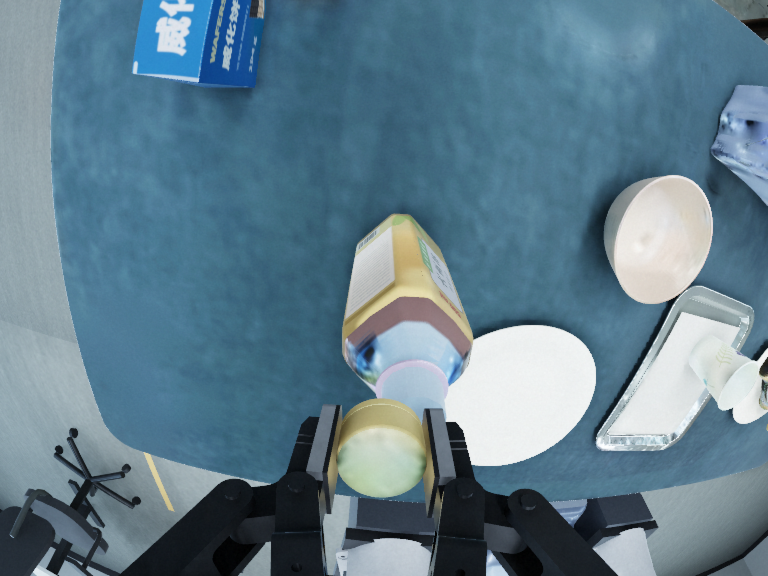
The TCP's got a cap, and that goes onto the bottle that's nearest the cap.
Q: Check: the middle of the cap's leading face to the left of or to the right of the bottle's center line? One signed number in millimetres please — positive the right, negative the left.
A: -14
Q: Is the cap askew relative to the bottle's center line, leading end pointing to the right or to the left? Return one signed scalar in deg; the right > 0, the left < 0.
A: -1
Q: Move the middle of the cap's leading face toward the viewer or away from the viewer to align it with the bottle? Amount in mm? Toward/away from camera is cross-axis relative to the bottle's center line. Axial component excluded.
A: Away, 6 mm
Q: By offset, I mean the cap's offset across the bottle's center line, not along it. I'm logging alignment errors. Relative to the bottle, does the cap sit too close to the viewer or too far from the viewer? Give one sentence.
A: It sits too close to the viewer.
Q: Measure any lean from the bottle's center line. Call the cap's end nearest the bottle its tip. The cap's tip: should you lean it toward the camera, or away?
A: toward
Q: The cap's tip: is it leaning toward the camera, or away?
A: away
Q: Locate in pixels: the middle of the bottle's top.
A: (414,420)
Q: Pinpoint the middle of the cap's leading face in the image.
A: (381,434)
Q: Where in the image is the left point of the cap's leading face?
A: (340,434)
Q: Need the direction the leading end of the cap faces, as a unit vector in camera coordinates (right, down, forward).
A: [0.00, -0.17, 0.99]
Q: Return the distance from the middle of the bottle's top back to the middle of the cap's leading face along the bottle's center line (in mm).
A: 13 mm
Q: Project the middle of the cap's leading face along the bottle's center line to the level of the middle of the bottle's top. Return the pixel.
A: (381,411)
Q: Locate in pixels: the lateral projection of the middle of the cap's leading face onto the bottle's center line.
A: (416,442)
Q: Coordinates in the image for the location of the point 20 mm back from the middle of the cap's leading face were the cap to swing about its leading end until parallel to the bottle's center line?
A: (380,474)
